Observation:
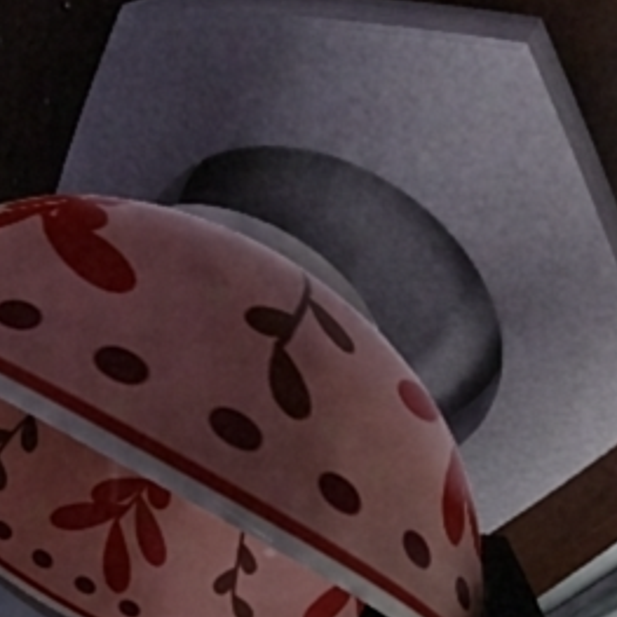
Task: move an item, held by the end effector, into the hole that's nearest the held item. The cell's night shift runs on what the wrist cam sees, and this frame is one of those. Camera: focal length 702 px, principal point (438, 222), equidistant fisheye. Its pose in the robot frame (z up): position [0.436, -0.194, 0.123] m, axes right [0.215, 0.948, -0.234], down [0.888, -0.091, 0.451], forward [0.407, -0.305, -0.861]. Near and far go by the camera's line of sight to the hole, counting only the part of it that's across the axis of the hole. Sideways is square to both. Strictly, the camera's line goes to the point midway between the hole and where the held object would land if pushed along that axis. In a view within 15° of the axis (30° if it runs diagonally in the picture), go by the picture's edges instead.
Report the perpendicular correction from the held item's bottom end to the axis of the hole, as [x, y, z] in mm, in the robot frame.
[8.2, 7.5, 0.0]

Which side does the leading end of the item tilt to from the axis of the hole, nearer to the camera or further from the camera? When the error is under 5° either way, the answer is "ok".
Nearer

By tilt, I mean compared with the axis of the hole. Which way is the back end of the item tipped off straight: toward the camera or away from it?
The back end is tipped away from the camera.

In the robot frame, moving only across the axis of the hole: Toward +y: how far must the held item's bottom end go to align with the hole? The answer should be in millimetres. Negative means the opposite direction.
7.5

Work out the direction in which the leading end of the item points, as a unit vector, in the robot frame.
[-0.20, 0.03, -0.98]

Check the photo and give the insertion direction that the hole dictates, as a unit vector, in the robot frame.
[0.00, 0.00, -1.00]

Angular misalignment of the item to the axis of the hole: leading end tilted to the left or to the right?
Left
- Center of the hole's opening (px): (304, 333)
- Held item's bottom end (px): (242, 321)
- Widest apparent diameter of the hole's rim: 394 px
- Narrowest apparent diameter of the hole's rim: 290 px
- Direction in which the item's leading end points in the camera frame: [0.22, -0.62, 0.75]
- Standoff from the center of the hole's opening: 7.5 mm
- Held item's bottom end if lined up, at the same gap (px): (289, 356)
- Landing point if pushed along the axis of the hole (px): (259, 300)
